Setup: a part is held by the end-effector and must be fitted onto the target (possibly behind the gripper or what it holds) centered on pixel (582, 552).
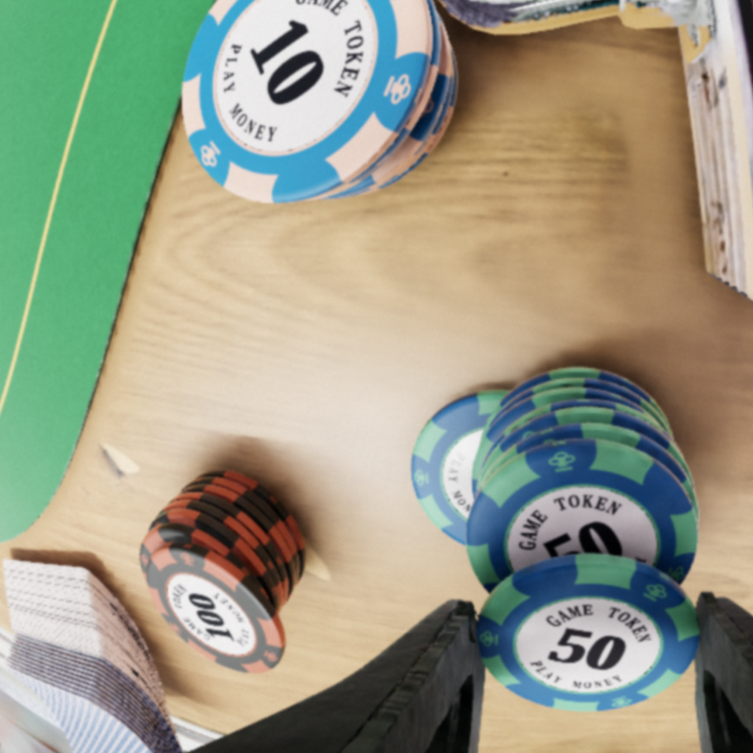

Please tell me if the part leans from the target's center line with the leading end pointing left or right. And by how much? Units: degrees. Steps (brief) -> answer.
Leading end at (587, 636)
10 mm back along its center line: (588, 679)
If it were straight, that would be at (589, 679)
The difference has a component of 0.6 px left
At about 6.03 px/mm, that's 0.6 / 6.03 = 0.1 mm
Its back end leans asin(0.1 / 10) = 1° that way, so its leading end points right
=> Right, 1°
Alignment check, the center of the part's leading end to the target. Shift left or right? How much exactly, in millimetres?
Left, 0.5 mm
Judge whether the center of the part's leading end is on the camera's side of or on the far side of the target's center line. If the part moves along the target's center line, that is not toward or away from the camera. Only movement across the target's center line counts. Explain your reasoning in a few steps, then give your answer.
Leading end at (587, 636), target at (582, 552)
Gap along the axis ≈ 4.3 mm
Pushed straight on, it lands at (587, 620)
Its miss has a component of 68.2 px away from the camera
Scale that way ≈ 4.12 px/mm
Offset = 68.2 / 4.12 = 16.6 mm
=> Far side
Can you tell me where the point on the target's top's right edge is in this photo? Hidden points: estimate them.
(699, 546)
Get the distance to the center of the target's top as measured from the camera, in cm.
9.0 cm
